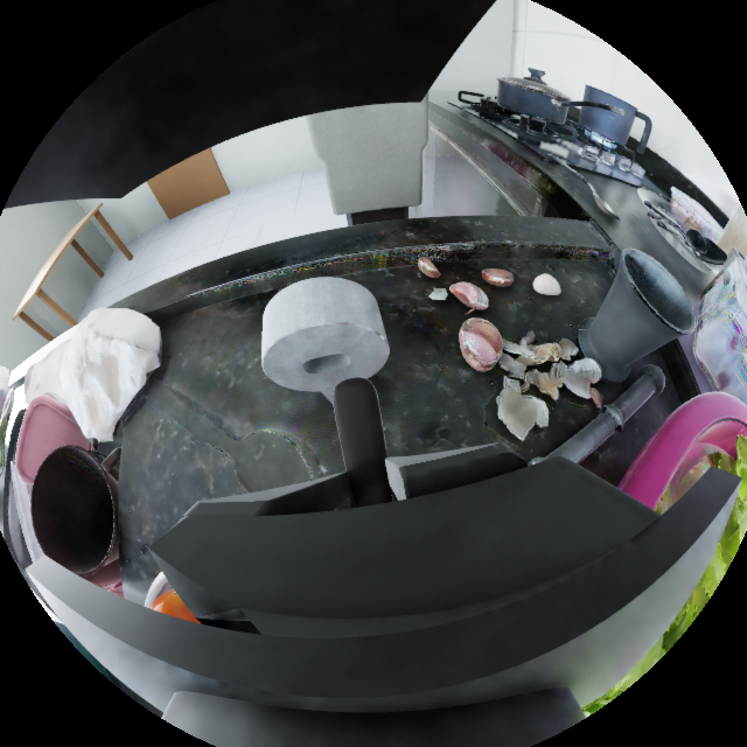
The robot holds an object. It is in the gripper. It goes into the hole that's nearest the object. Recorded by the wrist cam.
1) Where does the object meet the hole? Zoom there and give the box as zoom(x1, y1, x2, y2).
zoom(210, 270, 450, 510)
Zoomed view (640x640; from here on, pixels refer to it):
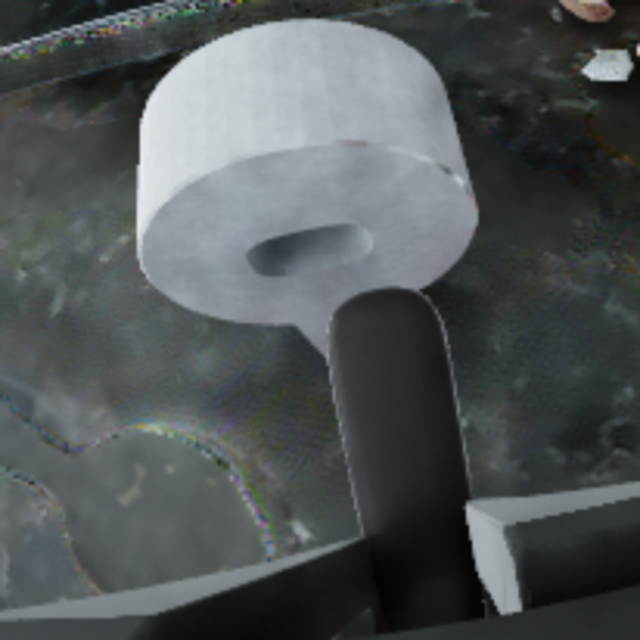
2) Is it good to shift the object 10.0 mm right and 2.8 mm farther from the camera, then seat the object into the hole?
No. That move goes the wrong way. Tilt the object's back end 12.8° closer to the camera, pivoting on its leading end. Move the object 10.0 mm left and 2.8 mm farther from the camera. Then push it straight in.
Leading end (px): (377, 291)
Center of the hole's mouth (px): (310, 251)
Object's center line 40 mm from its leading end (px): (422, 540)
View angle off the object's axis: 76.4°
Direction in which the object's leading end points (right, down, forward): [-0.18, -0.95, 0.24]
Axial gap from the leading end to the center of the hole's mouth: 10.7 mm
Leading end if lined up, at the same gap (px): (317, 308)
